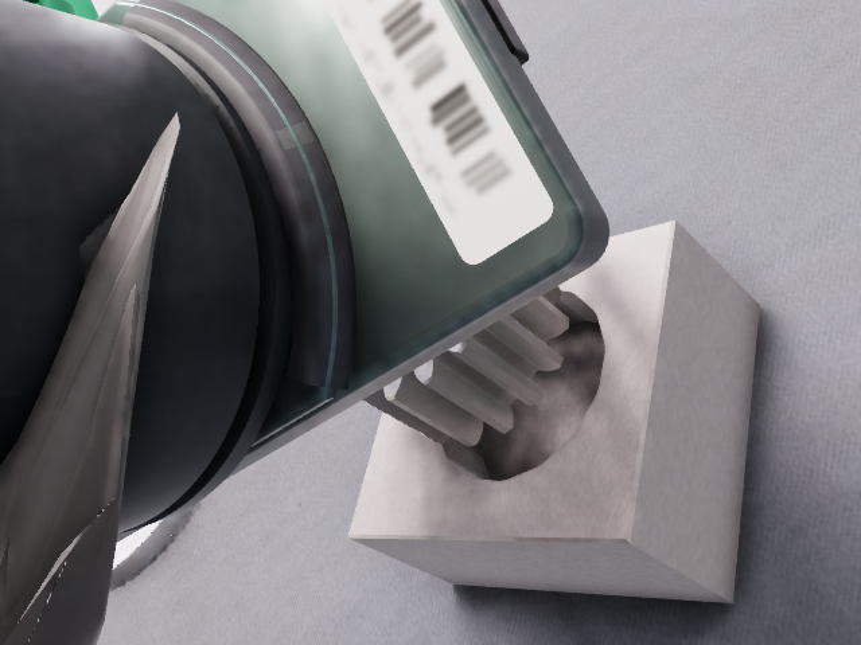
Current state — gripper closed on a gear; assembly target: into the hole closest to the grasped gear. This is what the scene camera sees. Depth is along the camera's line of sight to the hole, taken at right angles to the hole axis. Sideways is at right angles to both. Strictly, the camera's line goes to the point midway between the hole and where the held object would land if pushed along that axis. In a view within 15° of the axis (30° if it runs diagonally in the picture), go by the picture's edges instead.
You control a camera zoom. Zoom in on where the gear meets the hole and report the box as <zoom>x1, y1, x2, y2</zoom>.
<zoom>300, 120, 740, 560</zoom>
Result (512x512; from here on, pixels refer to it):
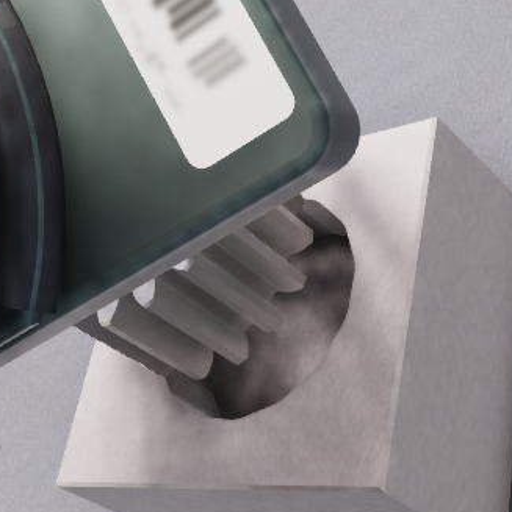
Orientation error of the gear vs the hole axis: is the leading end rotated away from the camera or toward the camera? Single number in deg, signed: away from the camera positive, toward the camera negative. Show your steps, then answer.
If it were straight, the gear would be seen about 51° from end-on
It's seen about 46° from end-on
Its rear end leans 51 - 46 = 5° toward the camera, so its leading end points away from the camera
Final answer: 5
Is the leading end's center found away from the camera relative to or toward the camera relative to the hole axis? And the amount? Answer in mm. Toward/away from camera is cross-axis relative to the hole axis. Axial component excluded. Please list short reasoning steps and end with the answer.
Leading end at [213, 270], hole at [250, 303]
Gap along the axis ≈ 5.4 mm
Pushed straight in, it lands at [231, 283]
Its miss has a component of 26.8 px away from the camera
Scale that way ≈ 3.63 px/mm
Offset = 26.8 / 3.63 = 7.4 mm
Final answer: 7.4 mm away
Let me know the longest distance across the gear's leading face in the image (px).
231
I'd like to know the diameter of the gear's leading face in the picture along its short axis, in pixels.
162
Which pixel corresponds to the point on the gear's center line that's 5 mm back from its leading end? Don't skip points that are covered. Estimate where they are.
[196, 259]
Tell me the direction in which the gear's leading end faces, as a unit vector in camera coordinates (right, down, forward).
[0.63, 0.44, 0.65]
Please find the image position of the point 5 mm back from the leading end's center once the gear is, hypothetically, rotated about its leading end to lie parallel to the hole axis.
[195, 258]
